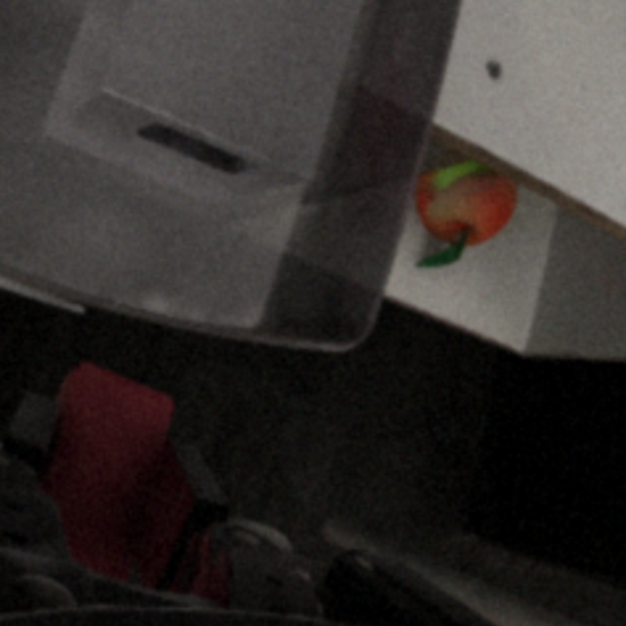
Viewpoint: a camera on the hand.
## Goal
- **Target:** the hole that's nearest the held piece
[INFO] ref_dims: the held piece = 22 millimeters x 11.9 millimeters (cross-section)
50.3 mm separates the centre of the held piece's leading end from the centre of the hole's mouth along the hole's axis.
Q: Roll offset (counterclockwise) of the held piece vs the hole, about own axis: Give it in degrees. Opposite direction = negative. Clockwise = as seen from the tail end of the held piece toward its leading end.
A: 2

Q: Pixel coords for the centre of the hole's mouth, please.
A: [197, 150]

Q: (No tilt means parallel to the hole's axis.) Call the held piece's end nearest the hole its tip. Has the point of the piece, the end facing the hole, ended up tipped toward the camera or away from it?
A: Away from it

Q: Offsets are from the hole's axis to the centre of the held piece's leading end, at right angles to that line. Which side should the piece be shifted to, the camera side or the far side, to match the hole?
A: The camera side, 7.7 mm.

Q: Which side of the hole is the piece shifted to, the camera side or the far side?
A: The far side, 7.7 mm.

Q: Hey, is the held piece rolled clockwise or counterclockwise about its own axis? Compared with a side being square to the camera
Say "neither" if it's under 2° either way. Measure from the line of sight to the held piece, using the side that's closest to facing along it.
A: clockwise

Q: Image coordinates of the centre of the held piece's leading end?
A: [120, 385]

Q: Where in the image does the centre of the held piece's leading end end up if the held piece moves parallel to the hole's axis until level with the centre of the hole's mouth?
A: [195, 159]

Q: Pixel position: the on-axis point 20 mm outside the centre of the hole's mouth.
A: [167, 241]

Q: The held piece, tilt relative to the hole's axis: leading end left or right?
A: left

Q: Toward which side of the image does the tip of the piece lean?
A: Left

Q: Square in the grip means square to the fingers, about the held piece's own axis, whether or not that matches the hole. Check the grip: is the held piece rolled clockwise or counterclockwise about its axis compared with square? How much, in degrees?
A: 10° clockwise

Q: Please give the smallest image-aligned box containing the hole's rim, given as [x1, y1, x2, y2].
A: [133, 121, 263, 175]
